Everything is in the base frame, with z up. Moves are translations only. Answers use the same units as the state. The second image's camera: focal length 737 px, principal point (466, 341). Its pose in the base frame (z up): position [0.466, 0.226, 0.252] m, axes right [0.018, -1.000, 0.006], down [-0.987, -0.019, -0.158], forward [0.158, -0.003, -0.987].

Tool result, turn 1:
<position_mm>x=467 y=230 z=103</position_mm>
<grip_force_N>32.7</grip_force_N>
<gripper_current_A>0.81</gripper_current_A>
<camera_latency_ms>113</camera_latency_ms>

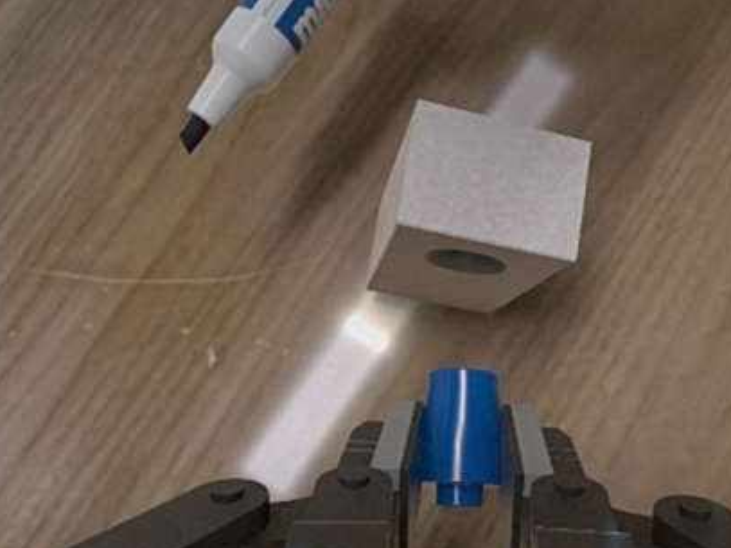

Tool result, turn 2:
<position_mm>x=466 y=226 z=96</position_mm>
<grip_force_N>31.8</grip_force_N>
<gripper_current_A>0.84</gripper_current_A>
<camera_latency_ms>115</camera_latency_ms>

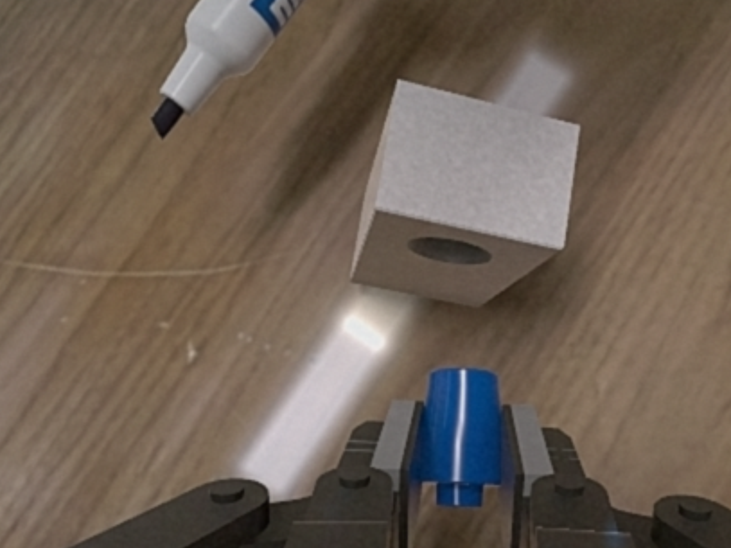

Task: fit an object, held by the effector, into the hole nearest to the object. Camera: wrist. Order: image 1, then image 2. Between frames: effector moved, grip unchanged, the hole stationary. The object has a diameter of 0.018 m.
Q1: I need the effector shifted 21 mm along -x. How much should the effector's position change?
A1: x=-21 y=0 z=0
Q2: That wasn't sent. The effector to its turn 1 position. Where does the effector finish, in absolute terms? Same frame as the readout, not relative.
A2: x=467 y=230 z=103
